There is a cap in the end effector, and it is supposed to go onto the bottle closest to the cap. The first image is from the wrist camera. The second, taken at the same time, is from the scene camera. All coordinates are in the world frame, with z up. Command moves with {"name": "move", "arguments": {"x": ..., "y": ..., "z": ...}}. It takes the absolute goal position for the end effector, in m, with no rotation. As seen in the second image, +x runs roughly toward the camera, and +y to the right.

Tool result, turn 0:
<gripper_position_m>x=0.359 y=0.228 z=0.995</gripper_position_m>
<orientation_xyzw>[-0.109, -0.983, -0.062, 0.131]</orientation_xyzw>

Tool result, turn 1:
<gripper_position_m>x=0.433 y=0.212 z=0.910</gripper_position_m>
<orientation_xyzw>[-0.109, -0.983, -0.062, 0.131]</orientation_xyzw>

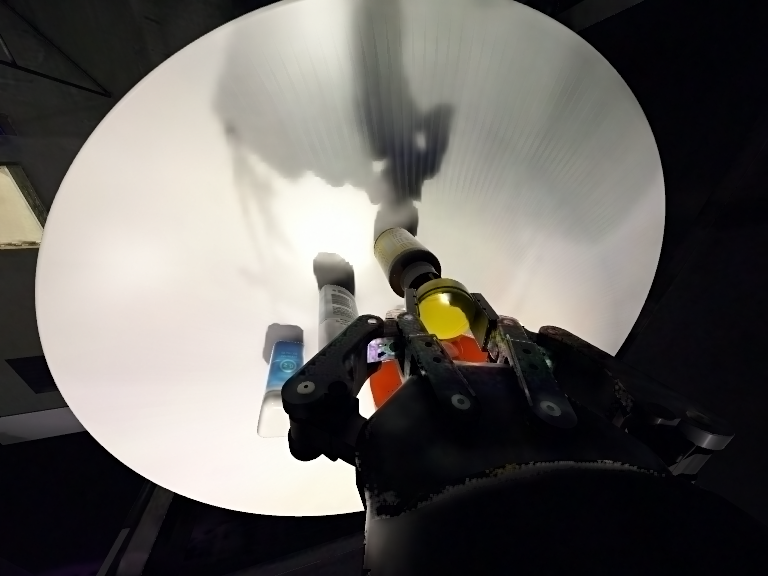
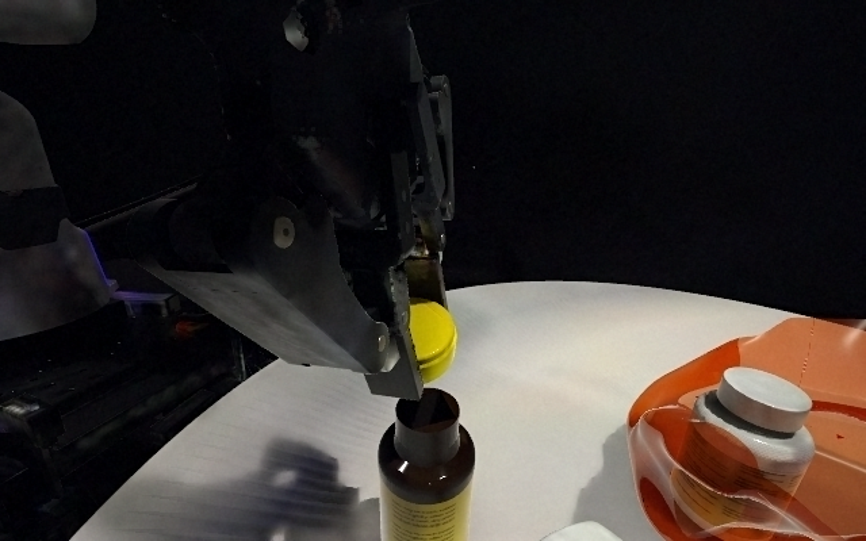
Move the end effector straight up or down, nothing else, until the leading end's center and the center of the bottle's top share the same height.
{"name": "move", "arguments": {"x": 0.433, "y": 0.212, "z": 0.876}}
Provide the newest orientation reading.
[-0.109, -0.983, -0.062, 0.131]
